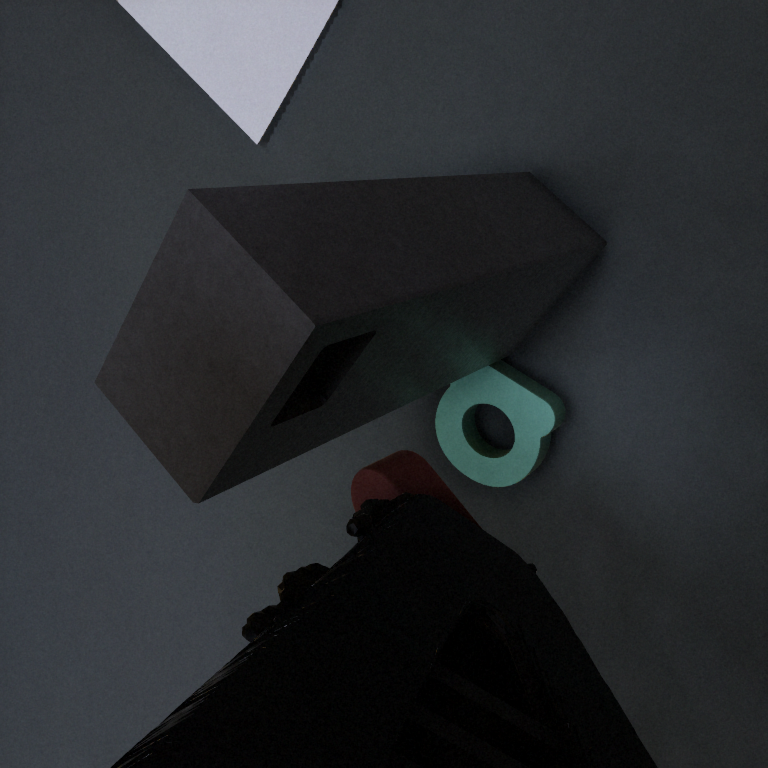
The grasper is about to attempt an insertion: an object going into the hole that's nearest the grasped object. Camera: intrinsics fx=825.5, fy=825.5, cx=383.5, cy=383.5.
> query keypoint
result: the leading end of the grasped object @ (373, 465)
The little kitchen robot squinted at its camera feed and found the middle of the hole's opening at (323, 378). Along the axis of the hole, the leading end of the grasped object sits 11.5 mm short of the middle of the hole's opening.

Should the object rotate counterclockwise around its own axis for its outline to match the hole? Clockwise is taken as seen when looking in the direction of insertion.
No
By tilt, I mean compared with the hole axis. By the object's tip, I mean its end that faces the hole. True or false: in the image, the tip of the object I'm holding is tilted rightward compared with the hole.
True
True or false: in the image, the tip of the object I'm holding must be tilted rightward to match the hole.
False
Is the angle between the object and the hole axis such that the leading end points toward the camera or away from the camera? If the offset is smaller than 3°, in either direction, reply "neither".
Away
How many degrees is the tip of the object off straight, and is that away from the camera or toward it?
5.9°, away from the camera
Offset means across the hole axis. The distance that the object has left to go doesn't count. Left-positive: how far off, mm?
2.6 mm
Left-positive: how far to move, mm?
-2.6 mm
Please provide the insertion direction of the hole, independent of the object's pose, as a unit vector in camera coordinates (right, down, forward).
[-0.67, -0.70, 0.25]
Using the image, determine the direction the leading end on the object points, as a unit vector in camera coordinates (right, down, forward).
[-0.60, -0.72, 0.35]
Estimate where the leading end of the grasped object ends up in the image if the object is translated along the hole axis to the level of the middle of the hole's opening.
(307, 393)
